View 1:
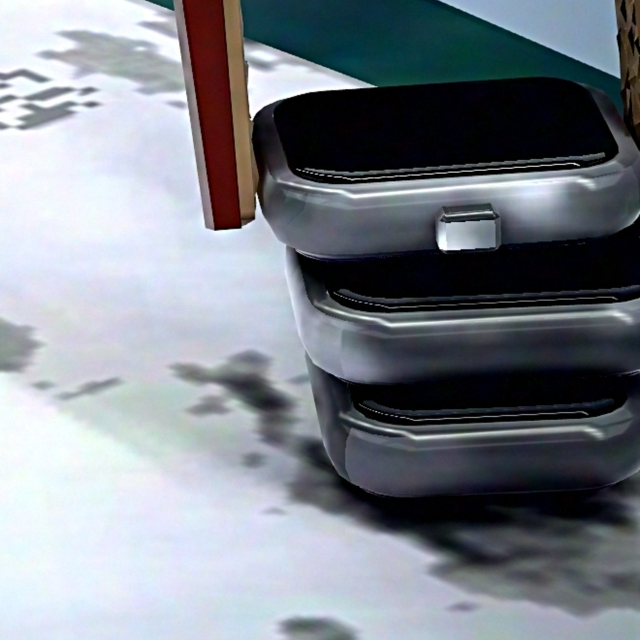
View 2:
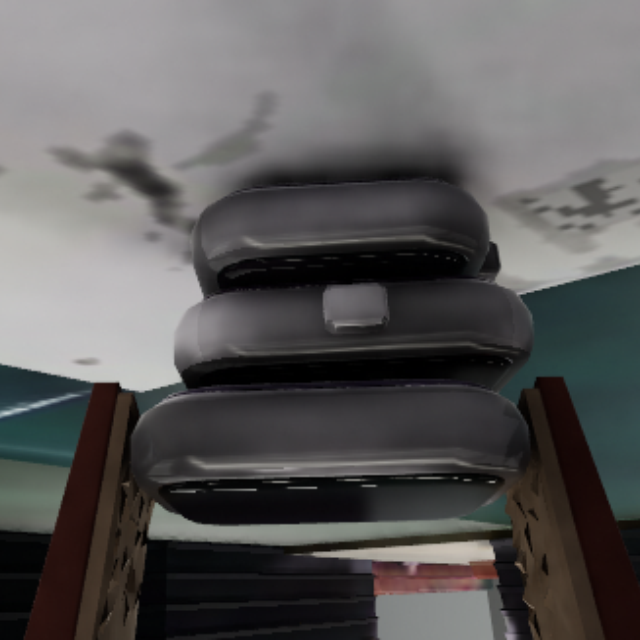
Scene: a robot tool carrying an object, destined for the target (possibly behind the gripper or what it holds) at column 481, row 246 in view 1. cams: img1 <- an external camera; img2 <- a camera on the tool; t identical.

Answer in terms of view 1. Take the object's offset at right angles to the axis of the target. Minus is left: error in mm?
-4.8 mm
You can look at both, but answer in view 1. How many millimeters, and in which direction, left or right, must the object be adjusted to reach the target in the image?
4.8 mm, right
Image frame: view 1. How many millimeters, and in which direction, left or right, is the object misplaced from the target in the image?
4.8 mm, left
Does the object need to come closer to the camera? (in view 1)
Yes.
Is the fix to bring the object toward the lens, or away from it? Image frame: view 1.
Toward the lens, 4.2 mm.
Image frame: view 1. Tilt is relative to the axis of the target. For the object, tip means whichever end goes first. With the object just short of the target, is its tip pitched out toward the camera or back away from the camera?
Out toward the camera
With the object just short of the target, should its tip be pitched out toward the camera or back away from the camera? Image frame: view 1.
Back away from the camera
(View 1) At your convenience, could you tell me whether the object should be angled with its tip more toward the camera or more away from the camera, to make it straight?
Away
